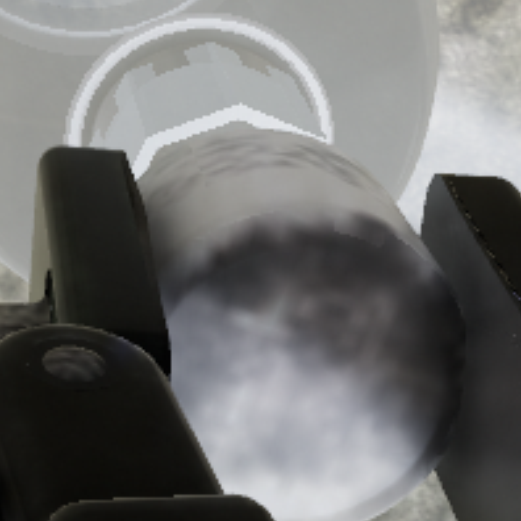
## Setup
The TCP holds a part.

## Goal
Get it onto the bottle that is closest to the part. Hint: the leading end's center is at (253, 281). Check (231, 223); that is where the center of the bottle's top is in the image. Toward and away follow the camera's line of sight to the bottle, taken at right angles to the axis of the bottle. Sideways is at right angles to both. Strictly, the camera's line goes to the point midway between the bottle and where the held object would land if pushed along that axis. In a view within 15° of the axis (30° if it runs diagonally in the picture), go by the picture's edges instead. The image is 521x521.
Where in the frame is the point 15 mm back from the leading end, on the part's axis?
(281, 348)

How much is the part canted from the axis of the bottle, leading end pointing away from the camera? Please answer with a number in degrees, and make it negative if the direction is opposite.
3

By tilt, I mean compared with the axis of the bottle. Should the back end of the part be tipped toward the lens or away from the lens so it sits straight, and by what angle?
Away from the lens, 3°

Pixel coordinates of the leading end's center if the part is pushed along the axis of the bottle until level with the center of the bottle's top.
(240, 249)

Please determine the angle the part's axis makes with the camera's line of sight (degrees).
23

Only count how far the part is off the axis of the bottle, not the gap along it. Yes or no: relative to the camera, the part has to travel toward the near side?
Yes

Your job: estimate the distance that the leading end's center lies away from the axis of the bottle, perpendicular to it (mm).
2.8
